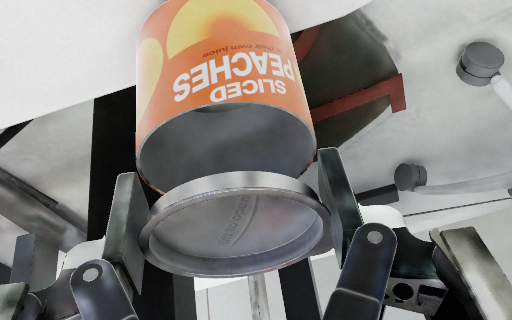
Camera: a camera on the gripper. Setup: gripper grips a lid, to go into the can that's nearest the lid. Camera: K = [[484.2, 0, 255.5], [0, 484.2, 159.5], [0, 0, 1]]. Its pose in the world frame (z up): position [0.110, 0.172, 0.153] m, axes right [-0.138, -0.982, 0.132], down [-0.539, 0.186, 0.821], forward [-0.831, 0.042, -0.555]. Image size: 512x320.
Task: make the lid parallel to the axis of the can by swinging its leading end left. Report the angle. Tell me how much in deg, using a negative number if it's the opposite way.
+1

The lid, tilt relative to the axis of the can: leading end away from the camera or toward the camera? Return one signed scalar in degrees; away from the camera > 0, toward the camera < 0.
+1

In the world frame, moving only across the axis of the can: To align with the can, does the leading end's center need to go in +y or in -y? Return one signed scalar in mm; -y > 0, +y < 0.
+1.2

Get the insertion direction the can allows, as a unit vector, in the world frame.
[0.00, 0.00, -1.00]

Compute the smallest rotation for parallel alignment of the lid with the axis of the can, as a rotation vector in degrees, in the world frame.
[1, -1, 0]

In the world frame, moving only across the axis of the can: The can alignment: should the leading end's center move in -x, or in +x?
+x

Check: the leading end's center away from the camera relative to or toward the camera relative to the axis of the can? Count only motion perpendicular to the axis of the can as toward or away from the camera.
Away

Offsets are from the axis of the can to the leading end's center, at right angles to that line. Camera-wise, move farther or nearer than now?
Nearer

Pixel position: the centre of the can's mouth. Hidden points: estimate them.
[228, 159]

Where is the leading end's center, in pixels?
[235, 219]

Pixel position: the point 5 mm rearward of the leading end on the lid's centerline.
[236, 232]

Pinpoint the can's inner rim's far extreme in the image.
[233, 201]

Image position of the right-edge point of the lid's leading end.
[320, 209]

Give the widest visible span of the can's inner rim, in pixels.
173 px

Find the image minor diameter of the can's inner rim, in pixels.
98 px

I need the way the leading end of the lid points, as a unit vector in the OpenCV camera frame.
[-0.12, -0.81, 0.57]

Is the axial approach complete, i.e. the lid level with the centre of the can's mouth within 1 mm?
No

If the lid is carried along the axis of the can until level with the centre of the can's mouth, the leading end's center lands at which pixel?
[229, 172]

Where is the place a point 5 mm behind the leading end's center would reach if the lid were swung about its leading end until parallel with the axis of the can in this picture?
[236, 232]
